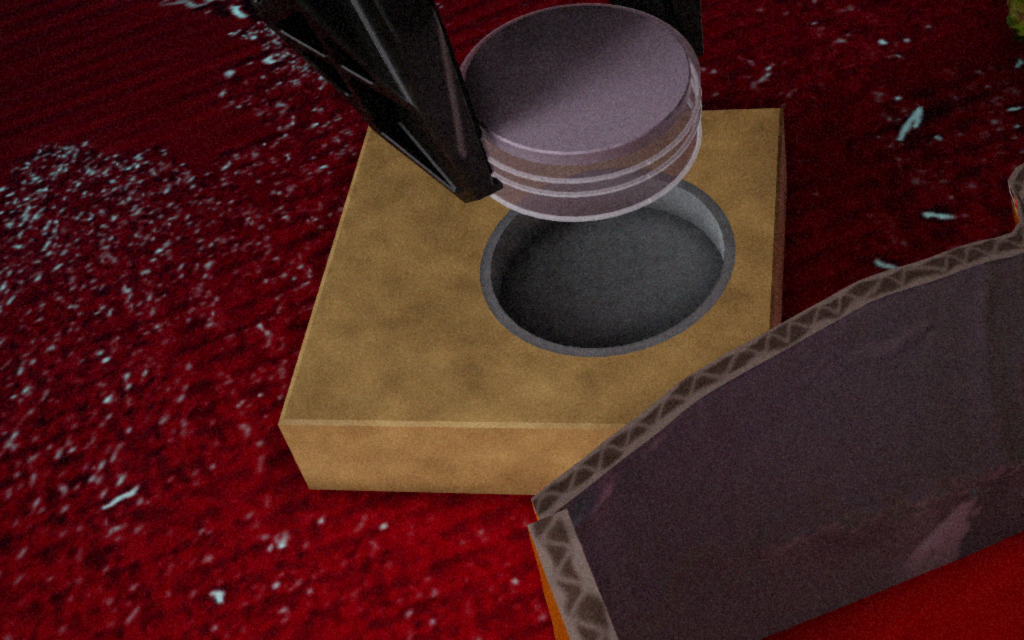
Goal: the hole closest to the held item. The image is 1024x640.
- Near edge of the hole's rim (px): (622, 345)

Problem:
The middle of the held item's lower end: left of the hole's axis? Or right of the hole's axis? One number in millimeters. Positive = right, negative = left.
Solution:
-0.3

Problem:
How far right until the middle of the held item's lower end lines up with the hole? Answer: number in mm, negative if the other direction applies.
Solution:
0.3
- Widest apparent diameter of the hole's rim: 235 px
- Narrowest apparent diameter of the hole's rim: 170 px
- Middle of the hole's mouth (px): (605, 257)
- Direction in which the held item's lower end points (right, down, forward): [0.10, 0.65, 0.75]
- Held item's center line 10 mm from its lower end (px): (577, 92)
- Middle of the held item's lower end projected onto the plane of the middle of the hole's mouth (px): (604, 260)
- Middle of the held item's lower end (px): (582, 140)
